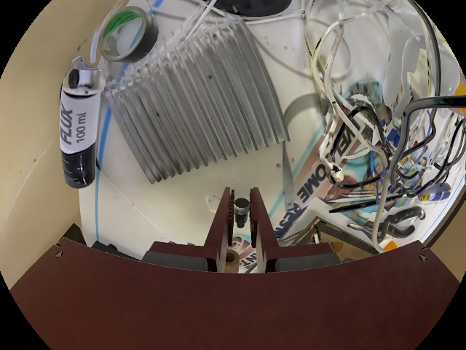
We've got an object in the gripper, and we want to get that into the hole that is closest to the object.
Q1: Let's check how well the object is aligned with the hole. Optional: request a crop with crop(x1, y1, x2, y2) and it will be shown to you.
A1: crop(190, 180, 290, 280)
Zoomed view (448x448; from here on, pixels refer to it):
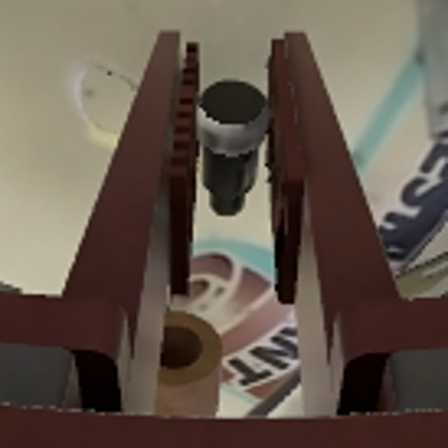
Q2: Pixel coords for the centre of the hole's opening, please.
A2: [174, 346]
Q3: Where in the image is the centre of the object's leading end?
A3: [227, 202]
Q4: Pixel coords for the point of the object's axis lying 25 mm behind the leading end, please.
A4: [231, 113]
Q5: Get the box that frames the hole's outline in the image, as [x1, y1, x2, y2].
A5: [146, 325, 202, 368]
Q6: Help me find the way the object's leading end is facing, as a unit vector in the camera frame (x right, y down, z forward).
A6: [0.00, 0.80, 0.60]
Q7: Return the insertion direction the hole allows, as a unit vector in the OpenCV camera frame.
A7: [-0.01, 0.89, 0.45]
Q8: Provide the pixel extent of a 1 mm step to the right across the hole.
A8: 4.5
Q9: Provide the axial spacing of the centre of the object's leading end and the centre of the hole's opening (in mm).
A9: 41.4 mm
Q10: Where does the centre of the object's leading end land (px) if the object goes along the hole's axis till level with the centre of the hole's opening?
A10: [220, 333]
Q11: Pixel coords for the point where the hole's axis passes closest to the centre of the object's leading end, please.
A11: [173, 216]
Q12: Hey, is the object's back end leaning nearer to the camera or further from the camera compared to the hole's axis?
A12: Nearer
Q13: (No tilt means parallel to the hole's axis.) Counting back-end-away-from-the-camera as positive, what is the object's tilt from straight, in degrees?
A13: -10 degrees
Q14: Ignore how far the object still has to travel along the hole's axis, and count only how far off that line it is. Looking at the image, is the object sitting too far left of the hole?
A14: No
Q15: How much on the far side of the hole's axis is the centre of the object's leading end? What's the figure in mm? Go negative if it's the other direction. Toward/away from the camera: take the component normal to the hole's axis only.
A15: 4.1
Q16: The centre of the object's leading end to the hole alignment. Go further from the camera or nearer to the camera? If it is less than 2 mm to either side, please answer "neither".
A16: Nearer
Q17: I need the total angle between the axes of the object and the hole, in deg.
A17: 10°
